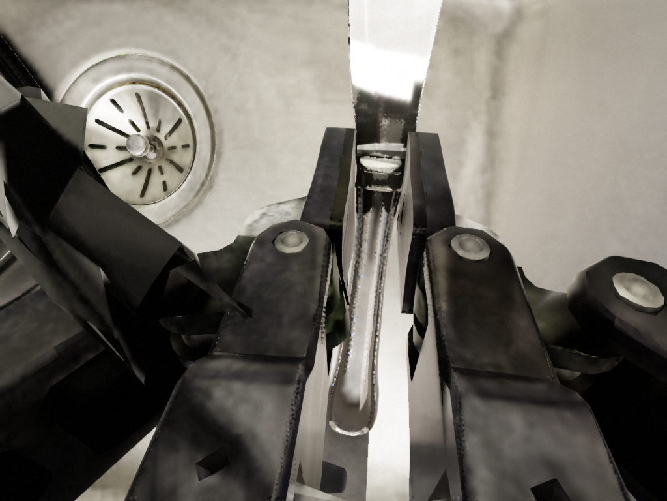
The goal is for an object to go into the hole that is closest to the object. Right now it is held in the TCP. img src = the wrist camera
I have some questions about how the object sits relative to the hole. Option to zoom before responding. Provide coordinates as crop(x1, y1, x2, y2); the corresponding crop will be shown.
crop(220, 201, 520, 501)
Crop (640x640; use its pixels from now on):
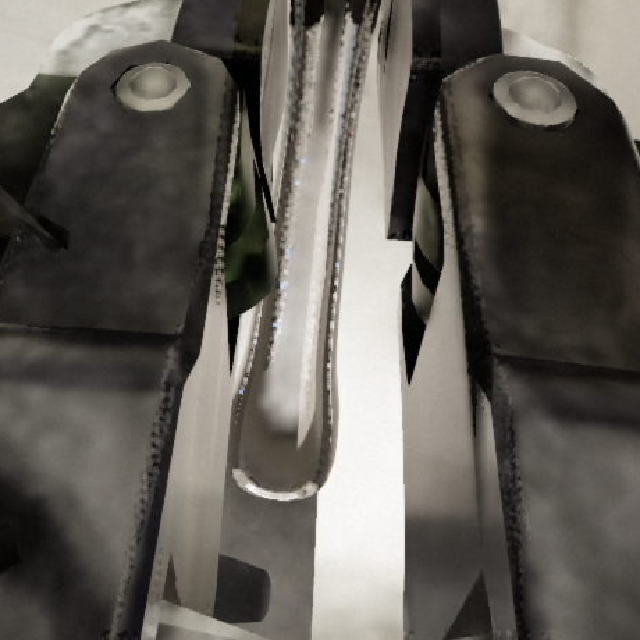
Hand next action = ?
Move the object 10.5 mm left and 10.5 mm to the near side. Then slide it straight in.
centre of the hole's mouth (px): (210,586)
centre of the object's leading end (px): (274,484)
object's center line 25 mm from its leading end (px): (284,404)
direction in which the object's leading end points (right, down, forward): [-0.05, 0.83, 0.55]
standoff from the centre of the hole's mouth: 20.3 mm
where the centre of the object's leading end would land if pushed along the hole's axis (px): (266,541)
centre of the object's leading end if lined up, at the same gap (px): (214,529)
